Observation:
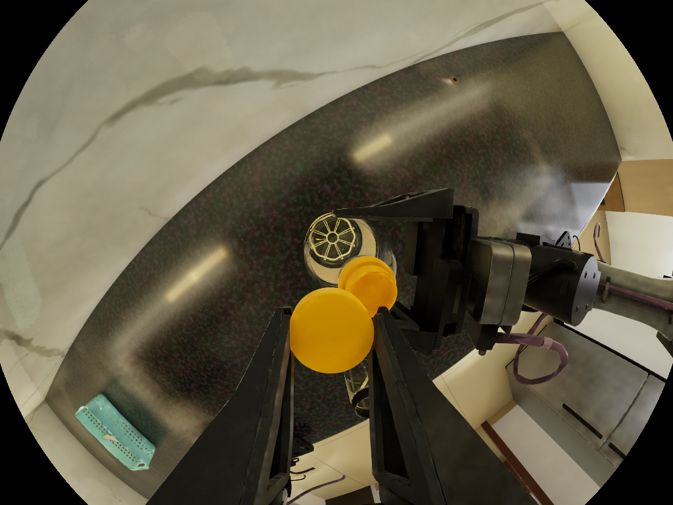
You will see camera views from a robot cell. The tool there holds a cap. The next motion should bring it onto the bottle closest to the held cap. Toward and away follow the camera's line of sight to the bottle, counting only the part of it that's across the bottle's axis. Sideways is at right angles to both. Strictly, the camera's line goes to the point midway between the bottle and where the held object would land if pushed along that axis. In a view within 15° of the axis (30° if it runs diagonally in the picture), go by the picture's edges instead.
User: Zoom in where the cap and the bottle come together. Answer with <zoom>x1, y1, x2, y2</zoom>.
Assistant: <zoom>190, 190, 450, 450</zoom>
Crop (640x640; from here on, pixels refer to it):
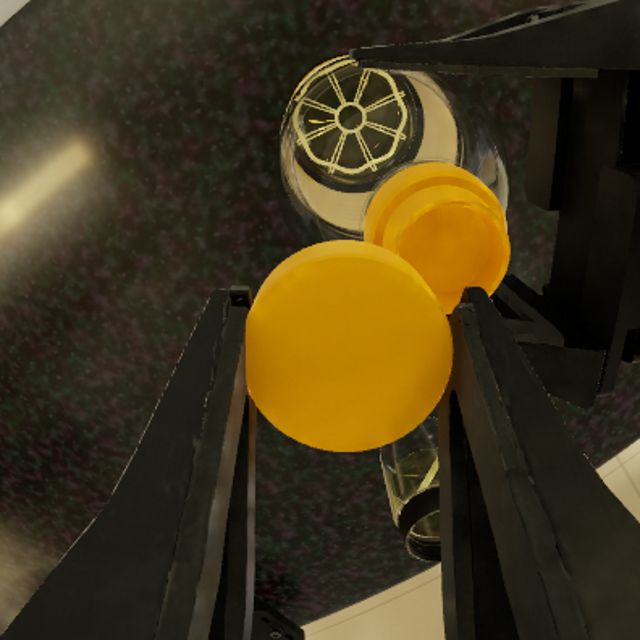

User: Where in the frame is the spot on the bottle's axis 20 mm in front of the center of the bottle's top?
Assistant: x=480, y=296

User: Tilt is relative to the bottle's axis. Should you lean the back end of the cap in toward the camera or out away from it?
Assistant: away

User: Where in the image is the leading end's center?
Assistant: x=344, y=334

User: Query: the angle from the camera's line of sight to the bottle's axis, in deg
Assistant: 23.7°

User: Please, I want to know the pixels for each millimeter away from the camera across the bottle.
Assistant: 4.6

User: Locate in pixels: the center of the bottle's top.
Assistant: x=452, y=258

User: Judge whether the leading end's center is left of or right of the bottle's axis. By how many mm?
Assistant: Left, 22.3 mm

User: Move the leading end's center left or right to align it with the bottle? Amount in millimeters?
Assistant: Right, 22.3 mm

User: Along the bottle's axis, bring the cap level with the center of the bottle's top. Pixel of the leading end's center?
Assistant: x=334, y=270

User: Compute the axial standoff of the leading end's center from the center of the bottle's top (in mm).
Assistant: 28.3 mm

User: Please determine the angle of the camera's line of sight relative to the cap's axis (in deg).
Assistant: 16.1°

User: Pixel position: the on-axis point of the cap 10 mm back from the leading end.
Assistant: x=346, y=354

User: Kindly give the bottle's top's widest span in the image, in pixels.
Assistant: 124 px

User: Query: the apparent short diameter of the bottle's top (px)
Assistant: 112 px
